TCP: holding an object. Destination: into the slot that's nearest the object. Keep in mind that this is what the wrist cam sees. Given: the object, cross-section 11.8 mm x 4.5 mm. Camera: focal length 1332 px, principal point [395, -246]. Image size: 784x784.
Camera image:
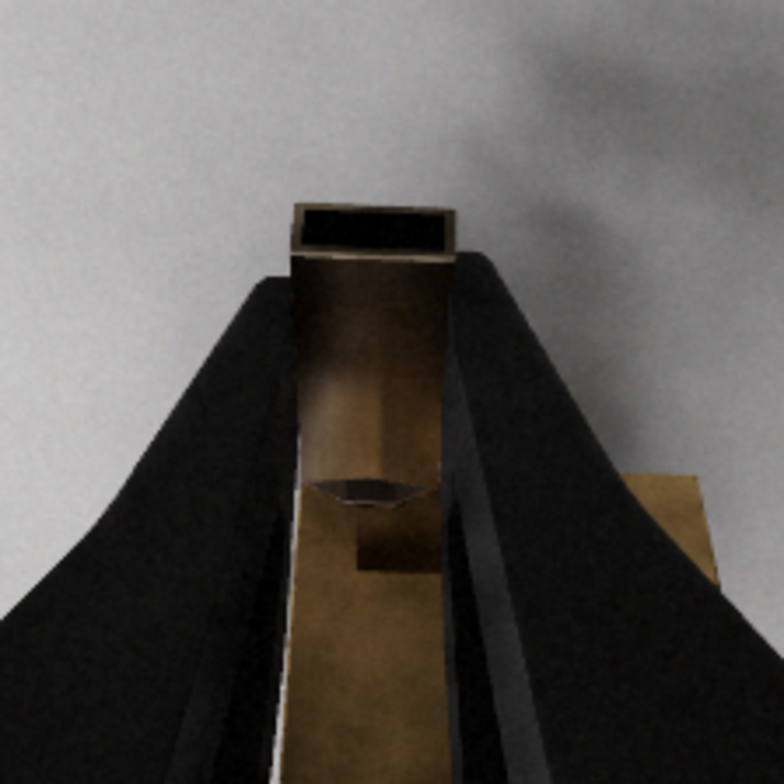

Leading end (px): [370, 482]
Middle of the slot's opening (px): [432, 538]
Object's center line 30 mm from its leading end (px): [373, 288]
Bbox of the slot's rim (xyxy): [354, 504, 510, 574]
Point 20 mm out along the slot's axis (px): [441, 382]
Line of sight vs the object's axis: 25°
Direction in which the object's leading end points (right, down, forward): [-0.02, 0.81, 0.59]
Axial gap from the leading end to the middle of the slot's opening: 2.4 mm
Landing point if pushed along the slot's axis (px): [370, 500]
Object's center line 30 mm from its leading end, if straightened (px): [377, 234]
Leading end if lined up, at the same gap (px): [433, 521]
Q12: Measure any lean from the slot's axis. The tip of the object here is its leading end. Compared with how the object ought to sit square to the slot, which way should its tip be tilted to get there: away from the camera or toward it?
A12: Toward it
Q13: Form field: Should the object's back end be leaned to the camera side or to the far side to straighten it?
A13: The back end should be leaned 9° to the far side.
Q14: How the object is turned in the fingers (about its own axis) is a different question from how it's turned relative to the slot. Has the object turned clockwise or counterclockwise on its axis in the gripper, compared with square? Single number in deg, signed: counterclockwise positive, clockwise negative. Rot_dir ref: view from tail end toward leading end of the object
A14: -1
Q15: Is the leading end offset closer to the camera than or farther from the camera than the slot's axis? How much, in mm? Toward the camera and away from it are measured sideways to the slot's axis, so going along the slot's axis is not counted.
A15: Farther, 3.2 mm
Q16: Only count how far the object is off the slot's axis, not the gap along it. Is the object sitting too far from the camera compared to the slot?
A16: Yes
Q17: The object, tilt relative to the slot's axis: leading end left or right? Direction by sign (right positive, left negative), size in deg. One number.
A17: 0
